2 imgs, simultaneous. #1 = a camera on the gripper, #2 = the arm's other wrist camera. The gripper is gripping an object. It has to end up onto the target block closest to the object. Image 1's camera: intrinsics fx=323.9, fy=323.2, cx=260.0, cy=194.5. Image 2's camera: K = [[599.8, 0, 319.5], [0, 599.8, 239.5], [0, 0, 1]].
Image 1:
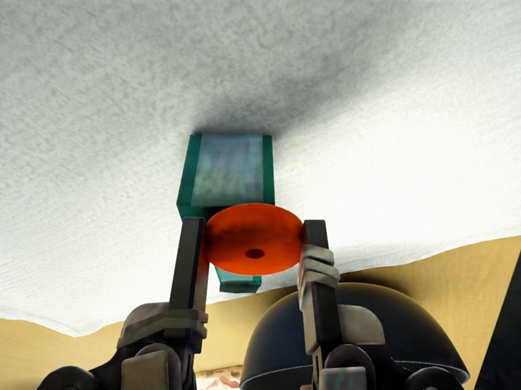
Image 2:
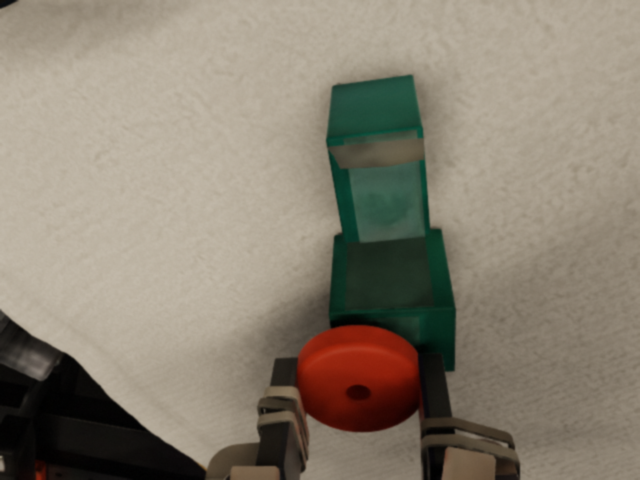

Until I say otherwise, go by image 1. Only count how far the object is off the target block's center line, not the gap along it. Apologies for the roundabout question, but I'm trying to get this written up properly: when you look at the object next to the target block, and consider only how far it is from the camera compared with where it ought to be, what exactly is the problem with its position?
It's too close to the camera
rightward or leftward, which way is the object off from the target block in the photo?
rightward
